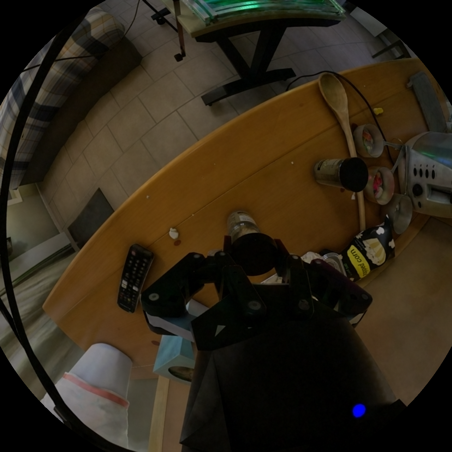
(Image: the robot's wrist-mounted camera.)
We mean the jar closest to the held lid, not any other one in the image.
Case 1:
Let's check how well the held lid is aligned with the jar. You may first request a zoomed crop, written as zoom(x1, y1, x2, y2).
zoom(200, 200, 300, 300)
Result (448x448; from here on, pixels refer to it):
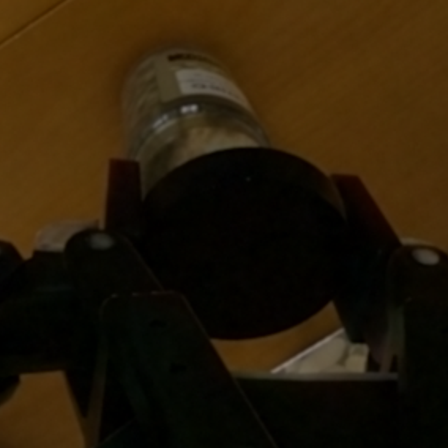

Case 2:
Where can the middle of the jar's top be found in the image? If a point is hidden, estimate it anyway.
(207, 197)

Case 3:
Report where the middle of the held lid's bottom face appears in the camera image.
(240, 232)

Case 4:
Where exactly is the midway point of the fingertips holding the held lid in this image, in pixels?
(227, 202)

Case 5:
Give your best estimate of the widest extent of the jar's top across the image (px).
148

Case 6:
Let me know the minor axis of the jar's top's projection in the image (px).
133

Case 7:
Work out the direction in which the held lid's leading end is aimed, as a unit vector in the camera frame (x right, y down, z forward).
[0.03, -0.54, 0.84]

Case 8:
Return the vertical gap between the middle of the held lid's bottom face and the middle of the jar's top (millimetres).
30.7

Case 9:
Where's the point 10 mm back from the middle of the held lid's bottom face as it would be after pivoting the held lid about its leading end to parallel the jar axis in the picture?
(248, 255)

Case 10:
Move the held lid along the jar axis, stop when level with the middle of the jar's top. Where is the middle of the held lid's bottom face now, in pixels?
(219, 176)

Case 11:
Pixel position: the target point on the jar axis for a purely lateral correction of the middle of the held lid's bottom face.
(224, 256)

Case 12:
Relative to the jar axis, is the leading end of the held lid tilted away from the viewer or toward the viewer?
Toward

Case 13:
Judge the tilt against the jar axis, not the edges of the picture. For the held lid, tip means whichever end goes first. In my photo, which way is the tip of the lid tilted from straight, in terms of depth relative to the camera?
Toward the camera

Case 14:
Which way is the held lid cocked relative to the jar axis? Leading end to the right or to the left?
Right

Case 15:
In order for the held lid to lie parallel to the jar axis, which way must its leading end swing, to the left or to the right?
Left

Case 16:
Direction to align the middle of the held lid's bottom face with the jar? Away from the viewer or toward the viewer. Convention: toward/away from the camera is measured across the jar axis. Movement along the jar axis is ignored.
Away

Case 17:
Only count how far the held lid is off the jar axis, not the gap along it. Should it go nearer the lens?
No

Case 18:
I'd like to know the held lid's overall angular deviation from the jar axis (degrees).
15
